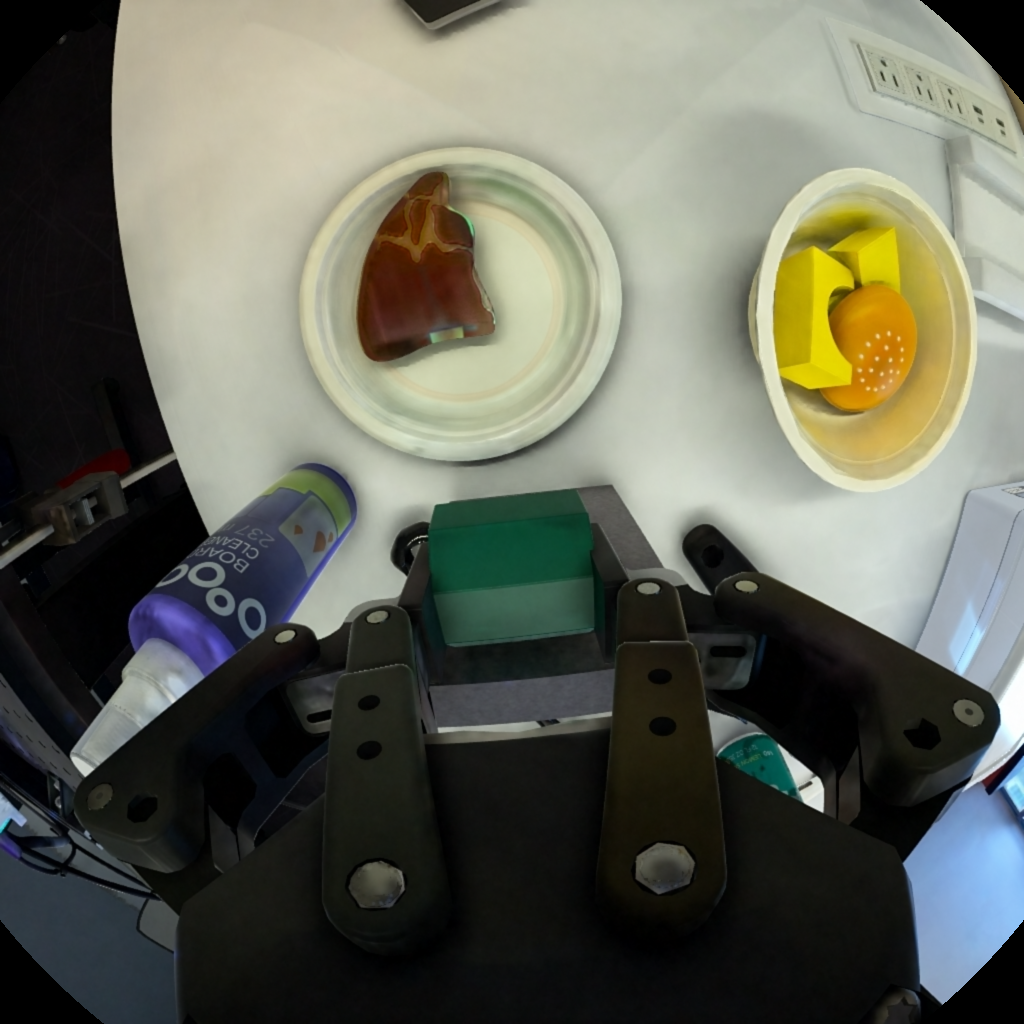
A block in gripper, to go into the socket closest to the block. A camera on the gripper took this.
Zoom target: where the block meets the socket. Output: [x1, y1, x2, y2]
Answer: [270, 390, 710, 830]
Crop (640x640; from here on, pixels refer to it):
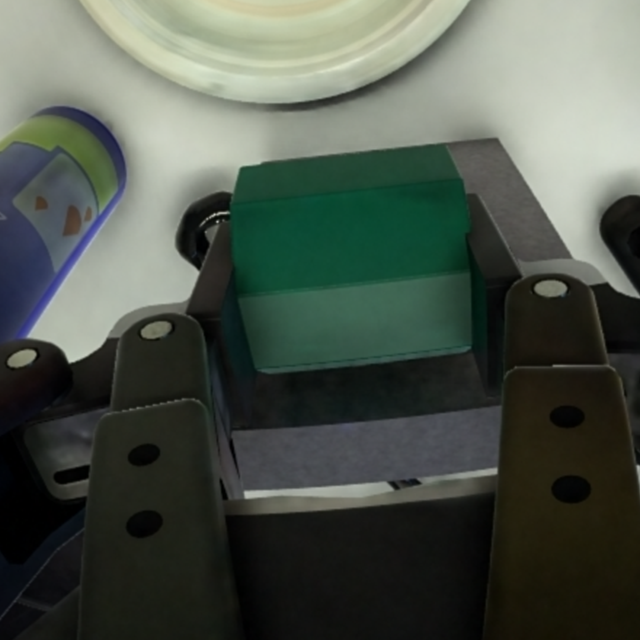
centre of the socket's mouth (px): (421, 304)
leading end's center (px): (363, 339)
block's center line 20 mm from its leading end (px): (354, 258)
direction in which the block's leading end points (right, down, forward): [0.10, 0.90, 0.42]
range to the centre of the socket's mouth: 15.3 cm
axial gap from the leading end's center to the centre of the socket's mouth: 4.4 mm
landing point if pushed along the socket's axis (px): (365, 355)
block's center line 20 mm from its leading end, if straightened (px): (354, 257)
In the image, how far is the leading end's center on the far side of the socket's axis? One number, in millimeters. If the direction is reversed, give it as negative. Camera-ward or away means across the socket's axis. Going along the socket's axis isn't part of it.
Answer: -16.8
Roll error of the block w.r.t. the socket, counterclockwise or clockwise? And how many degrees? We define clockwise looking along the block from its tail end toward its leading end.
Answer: 1 deg counterclockwise
